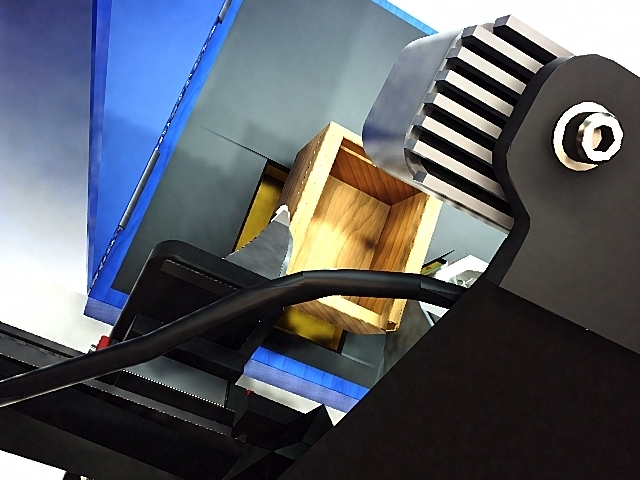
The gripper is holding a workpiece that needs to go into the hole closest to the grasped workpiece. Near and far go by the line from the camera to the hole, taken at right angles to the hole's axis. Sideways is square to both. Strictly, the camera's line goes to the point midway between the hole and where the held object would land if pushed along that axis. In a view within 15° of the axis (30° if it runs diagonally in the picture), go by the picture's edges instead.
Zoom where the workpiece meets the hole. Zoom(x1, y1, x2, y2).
zoom(150, 70, 500, 420)
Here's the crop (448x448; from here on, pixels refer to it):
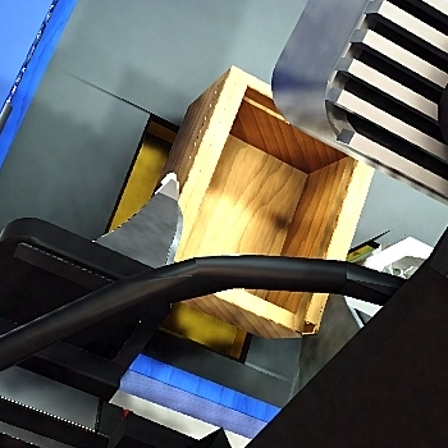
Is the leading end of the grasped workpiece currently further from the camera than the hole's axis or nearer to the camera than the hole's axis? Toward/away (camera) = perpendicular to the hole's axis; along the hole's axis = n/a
Further
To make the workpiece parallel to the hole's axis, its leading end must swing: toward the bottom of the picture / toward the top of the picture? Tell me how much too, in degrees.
Down, 2.9°
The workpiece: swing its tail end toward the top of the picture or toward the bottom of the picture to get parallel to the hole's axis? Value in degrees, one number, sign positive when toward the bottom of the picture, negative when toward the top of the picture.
-2.9
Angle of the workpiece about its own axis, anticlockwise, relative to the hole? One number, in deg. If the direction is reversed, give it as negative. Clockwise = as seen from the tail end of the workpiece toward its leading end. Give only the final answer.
-1.0
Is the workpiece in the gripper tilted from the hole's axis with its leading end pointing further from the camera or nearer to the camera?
Further
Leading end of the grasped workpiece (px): x=226, y=221
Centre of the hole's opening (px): x=196, y=236
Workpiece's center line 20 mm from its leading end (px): x=253, y=209
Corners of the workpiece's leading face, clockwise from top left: x=188, y=105, x=320, y=173, x=264, y=339, x=118, y=275
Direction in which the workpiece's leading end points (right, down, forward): [-0.36, 0.16, 0.92]
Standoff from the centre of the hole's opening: 2.6 mm
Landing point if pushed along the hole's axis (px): x=222, y=223
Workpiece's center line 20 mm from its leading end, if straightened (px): x=256, y=203
